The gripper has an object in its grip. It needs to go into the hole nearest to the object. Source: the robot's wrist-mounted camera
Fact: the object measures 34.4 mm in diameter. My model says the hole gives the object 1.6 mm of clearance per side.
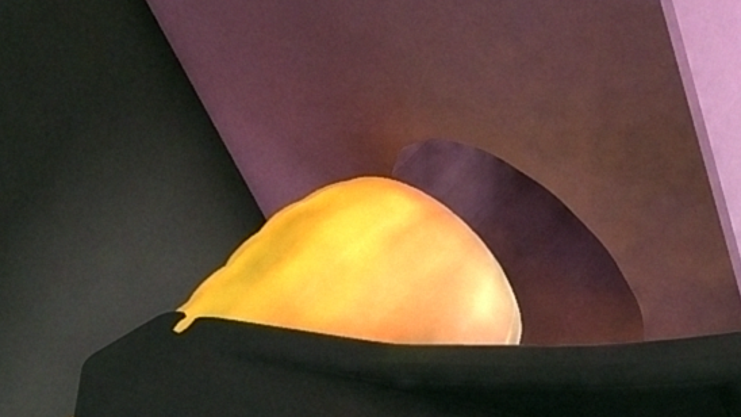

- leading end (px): [463, 229]
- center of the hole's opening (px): [510, 262]
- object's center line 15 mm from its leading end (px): [375, 319]
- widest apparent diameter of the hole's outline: 317 px
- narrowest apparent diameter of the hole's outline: 142 px
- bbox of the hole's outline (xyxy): [391, 138, 644, 377]
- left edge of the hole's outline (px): [396, 154]
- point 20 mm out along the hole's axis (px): [402, 379]
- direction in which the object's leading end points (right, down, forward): [0.69, -0.67, 0.26]
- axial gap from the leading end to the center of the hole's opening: 0.0020 m
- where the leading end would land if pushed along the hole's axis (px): [473, 218]

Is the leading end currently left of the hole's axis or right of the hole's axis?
left

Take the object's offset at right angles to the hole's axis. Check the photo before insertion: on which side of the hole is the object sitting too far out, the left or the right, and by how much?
The left, 6.7 mm

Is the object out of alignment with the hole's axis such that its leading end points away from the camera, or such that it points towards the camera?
towards

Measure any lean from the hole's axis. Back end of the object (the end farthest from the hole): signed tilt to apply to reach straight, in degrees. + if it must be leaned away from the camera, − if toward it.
-13°

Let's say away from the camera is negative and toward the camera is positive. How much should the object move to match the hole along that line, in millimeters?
-1.8 mm
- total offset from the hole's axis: 0.0069 m
